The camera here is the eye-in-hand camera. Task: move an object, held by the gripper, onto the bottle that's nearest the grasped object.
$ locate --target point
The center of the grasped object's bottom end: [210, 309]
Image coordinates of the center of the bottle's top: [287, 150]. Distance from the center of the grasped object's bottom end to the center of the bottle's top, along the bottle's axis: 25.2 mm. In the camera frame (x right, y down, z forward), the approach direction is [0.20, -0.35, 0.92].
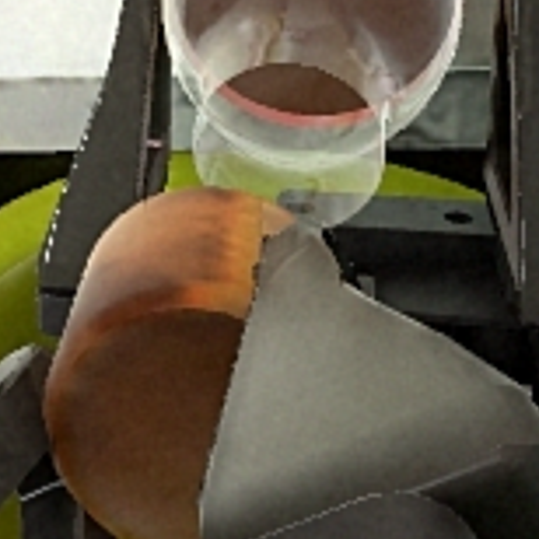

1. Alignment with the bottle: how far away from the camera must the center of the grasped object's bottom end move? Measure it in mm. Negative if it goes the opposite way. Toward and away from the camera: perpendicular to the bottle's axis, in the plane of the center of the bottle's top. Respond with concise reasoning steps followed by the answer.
Leading end at [210, 309], bottle at [287, 150]
Gap along the axis ≈ 25.2 mm
Pushed straight on, it lands at [231, 206]
Its miss has a component of 65.7 px further from the camera
Scale that way ≈ 6.4 px/mm
Offset = 65.7 / 6.4 = 10.3 mm
So: -10.3
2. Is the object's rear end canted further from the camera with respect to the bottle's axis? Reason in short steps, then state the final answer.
If it were straight, the object would be seen about 35° from end-on
It's seen about 27° from end-on
Its rear end leans 35 - 27 = 8° nearer to the camera, so its leading end points further from the camera
So: No
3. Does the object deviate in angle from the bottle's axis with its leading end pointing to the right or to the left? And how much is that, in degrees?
2° left
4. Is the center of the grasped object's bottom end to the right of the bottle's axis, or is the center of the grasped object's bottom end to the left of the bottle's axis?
Left
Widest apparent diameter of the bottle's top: 195 px
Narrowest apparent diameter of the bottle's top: 169 px
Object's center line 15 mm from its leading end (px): [202, 370]
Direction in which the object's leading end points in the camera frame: [0.14, -0.23, 0.96]
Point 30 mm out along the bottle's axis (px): [270, 269]
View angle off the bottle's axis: 27°
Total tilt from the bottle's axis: 8°
